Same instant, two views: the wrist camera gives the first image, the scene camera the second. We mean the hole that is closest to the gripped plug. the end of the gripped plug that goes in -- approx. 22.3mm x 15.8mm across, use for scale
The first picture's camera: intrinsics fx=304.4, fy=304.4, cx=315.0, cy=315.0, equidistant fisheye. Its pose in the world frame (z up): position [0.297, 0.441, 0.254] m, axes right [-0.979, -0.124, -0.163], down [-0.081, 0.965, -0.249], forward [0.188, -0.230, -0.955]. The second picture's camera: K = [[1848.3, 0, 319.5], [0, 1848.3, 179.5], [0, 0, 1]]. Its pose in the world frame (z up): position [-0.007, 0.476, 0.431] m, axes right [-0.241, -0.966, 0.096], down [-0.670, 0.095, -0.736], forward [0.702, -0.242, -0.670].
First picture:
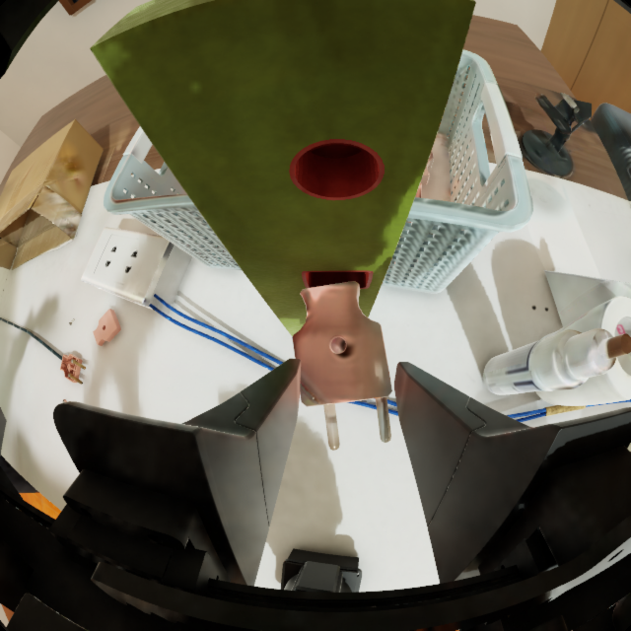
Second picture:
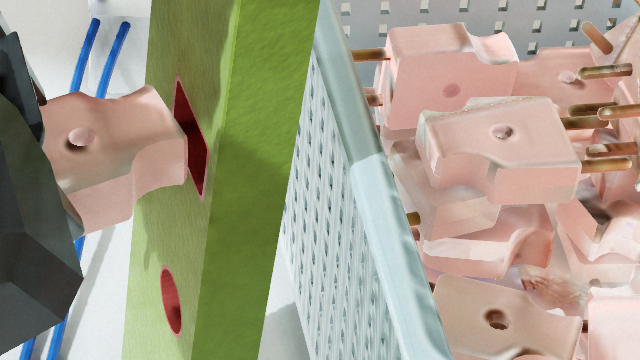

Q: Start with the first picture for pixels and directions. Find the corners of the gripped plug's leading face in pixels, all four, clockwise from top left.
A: [298, 287], [358, 278], [359, 291], [306, 299]
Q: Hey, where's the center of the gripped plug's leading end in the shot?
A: [330, 289]
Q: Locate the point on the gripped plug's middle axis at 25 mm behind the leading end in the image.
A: [338, 354]
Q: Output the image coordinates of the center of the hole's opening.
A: [337, 280]
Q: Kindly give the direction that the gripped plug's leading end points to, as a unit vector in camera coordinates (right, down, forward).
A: [-0.11, -0.96, 0.26]
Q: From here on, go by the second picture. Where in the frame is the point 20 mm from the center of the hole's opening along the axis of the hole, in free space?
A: [106, 152]
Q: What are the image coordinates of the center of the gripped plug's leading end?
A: [171, 132]
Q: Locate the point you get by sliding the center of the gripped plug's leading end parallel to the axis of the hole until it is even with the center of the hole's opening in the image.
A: [186, 129]
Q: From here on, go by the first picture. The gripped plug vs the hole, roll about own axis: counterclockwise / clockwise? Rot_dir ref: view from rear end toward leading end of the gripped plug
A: Counterclockwise
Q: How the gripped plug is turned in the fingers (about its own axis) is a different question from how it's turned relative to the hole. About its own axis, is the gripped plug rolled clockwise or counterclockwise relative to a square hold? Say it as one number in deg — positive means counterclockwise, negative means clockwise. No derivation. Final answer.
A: 8
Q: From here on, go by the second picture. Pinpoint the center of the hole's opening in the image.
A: [189, 137]
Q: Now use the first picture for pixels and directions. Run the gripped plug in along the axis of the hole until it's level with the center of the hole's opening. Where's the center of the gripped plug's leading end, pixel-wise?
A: [330, 280]
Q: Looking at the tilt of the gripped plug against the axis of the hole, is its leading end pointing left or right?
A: Left
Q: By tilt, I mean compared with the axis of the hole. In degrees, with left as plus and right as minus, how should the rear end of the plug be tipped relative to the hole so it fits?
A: +7°
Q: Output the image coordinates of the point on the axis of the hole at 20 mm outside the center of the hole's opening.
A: [337, 331]
